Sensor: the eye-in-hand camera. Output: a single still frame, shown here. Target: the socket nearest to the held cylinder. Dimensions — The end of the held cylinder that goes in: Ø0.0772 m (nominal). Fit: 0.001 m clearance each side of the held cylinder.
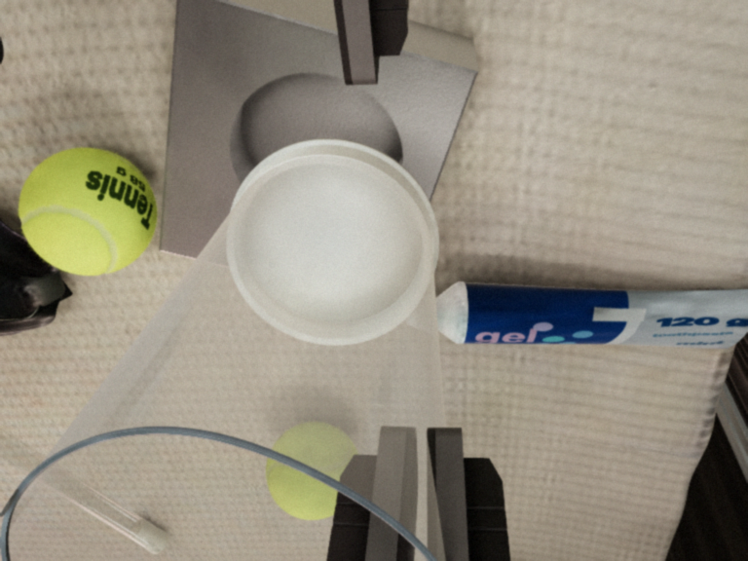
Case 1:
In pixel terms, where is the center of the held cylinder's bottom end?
[333, 241]
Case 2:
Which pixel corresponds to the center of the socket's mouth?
[316, 157]
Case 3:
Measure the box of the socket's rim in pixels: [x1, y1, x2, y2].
[230, 72, 402, 230]
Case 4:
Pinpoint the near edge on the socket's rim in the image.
[334, 76]
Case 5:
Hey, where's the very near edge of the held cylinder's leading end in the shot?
[360, 142]
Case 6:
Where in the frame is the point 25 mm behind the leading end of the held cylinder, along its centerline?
[323, 270]
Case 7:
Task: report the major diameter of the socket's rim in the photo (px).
176 px
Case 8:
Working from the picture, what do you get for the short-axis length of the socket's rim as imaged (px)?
154 px
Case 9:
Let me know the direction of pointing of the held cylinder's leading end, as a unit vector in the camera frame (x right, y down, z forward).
[0.08, -0.44, 0.89]
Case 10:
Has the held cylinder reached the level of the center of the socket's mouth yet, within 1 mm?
No
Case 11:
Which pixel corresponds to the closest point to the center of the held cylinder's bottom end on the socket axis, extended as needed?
[290, 248]
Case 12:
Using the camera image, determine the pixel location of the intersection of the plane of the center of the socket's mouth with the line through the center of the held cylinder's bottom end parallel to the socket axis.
[351, 150]
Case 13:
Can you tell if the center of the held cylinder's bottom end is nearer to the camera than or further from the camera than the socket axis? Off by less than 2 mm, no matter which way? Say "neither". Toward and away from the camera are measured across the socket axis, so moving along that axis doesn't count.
Nearer
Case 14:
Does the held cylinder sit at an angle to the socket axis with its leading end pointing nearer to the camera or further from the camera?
Further
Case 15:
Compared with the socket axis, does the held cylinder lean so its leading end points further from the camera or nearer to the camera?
Further
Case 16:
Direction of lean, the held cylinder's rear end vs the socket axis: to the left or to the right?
Left
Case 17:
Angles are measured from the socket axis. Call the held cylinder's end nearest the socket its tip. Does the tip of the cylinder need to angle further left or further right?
Further left
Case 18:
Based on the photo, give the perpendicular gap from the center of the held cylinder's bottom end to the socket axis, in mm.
17 mm
